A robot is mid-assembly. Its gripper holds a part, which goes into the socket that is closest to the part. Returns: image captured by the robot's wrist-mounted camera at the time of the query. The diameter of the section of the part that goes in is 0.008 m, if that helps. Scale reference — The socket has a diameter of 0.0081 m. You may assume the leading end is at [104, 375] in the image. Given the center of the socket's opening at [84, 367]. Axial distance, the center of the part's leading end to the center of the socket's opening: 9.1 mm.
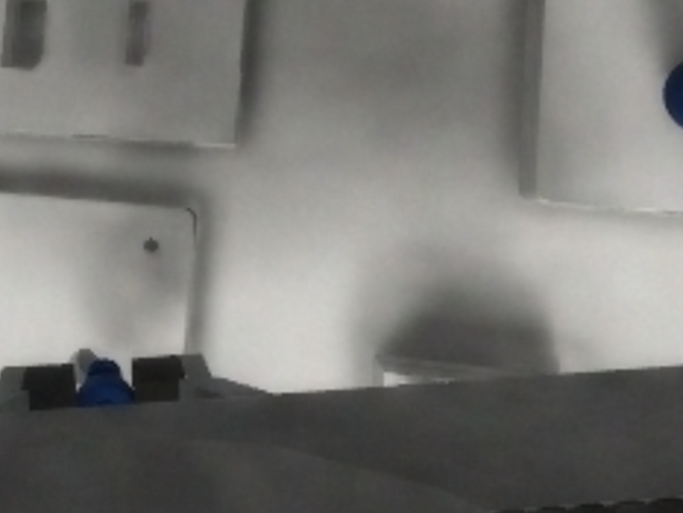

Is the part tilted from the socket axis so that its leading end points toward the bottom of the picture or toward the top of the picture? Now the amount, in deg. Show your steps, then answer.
Leading end at [104, 375]
20 mm back along its center line: [105, 403]
If it were straight, that would be at [83, 395]
The difference has a component of 7.8 px toward the bottom of the picture
At about 5.08 px/mm, that's 7.8 / 5.08 = 1.5 mm
Its back end leans asin(1.5 / 20) = 4° that way, so its leading end points toward the top of the picture
So: up, 4°

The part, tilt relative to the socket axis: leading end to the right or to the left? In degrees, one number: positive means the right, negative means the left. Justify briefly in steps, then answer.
Leading end at [104, 375]
20 mm back along its center line: [105, 403]
If it were straight, that would be at [83, 395]
The difference has a component of 21.2 px to the right
At about 4.85 px/mm, that's 21.2 / 4.85 = 4.4 mm
Its back end leans asin(4.4 / 20) = 13° that way, so its leading end points to the left
So: -13

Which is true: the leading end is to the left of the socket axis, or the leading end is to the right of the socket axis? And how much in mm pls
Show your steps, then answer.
Leading end at [104, 375], socket at [84, 367]
Gap along the axis ≈ 9.1 mm
Pushed straight in, it lands at [112, 367]
Its miss has a component of 27.7 px to the right
Scale that way ≈ 4.13 px/mm
Offset = 27.7 / 4.13 = 6.7 mm
So: right, 6.7 mm
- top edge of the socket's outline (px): [84, 349]
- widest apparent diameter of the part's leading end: 36 px
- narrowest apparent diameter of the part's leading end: 35 px
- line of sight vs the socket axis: 17°
